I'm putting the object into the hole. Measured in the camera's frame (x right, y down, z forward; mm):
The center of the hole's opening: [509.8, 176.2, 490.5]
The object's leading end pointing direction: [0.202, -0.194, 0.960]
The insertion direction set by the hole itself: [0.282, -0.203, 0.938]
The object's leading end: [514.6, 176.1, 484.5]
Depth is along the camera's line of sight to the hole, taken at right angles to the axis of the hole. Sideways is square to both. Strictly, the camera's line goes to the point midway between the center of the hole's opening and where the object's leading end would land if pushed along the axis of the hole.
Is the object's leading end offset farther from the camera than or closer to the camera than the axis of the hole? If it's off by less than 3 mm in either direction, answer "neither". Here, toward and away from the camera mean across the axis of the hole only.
Farther
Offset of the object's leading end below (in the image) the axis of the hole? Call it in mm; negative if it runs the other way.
-4.8
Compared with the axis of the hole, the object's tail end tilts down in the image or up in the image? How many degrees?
Up, 3 degrees
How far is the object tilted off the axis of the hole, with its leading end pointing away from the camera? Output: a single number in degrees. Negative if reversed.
-3
